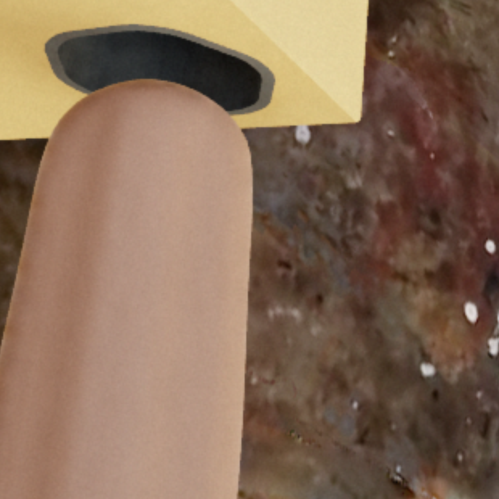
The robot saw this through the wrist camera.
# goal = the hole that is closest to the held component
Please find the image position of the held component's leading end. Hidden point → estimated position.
(156, 110)

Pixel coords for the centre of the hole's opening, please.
(160, 76)

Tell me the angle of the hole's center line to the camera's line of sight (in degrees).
69°

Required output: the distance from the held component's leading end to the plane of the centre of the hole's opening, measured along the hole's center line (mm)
5.6 mm

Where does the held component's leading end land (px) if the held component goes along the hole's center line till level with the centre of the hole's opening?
(161, 76)

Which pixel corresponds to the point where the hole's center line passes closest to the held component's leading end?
(154, 110)

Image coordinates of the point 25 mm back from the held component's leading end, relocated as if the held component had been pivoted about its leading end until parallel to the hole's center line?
(128, 276)

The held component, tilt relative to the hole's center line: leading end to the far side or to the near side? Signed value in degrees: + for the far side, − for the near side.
11

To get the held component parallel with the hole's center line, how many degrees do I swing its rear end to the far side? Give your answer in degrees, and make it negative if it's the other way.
11

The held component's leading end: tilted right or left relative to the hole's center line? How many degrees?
left, 2°

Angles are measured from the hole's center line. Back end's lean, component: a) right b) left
a
